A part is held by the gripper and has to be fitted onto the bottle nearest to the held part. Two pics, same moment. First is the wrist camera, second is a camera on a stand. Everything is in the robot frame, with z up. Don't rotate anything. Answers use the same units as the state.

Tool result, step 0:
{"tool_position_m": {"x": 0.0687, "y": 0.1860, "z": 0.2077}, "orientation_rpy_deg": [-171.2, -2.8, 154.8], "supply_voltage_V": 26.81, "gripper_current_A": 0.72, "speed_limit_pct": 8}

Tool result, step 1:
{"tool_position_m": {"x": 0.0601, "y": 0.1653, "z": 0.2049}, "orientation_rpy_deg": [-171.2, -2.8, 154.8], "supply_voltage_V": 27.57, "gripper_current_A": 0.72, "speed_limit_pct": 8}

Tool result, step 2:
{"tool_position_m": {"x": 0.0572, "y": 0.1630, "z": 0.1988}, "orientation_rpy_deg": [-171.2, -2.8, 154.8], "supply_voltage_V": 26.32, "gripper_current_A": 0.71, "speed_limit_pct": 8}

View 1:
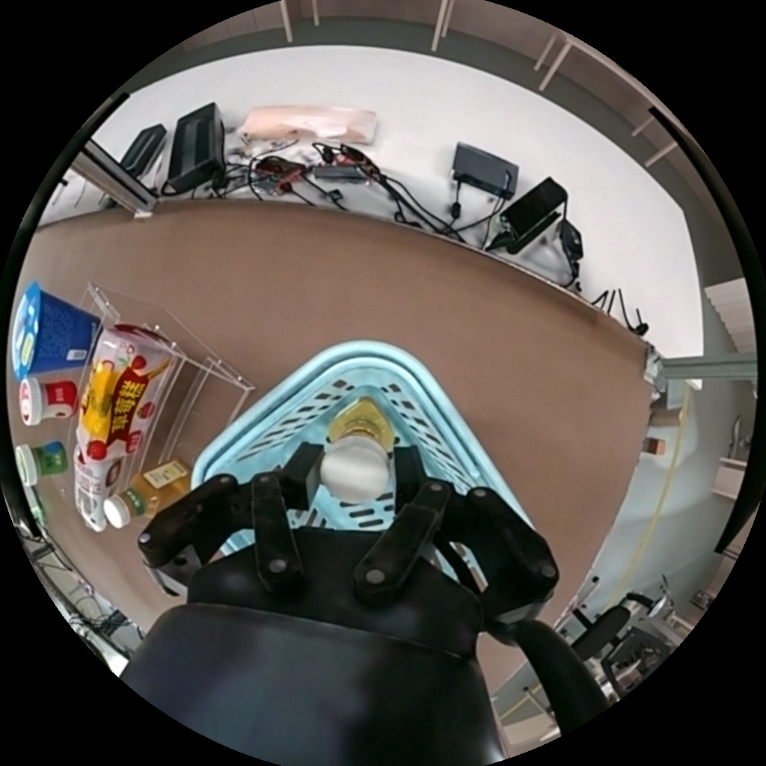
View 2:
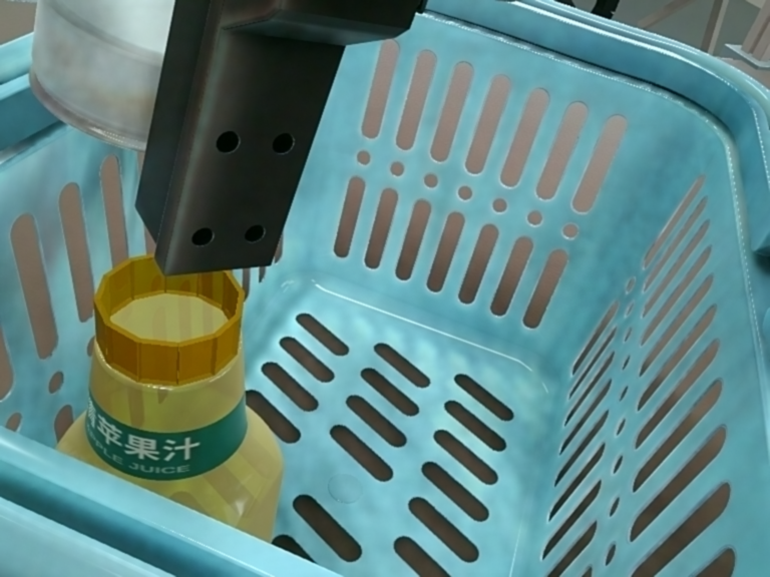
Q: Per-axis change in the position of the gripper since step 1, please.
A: {"x": -0.0029, "y": -0.0023, "z": -0.0061}
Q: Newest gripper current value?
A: 0.71 A
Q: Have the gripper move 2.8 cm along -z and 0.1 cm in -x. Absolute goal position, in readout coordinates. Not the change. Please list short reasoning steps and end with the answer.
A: Now at {"x": 0.0572, "y": 0.1630, "z": 0.1988}
Move by {"x": -0.0010, "y": 0.0000, "z": -0.0280}
x: 0.0572 - 0.0010 = 0.0562
y: 0.1630 + 0.0000 = 0.1630
z: 0.1988 - 0.0280 = 0.1708
Answer: {"x": 0.0562, "y": 0.1630, "z": 0.1708}
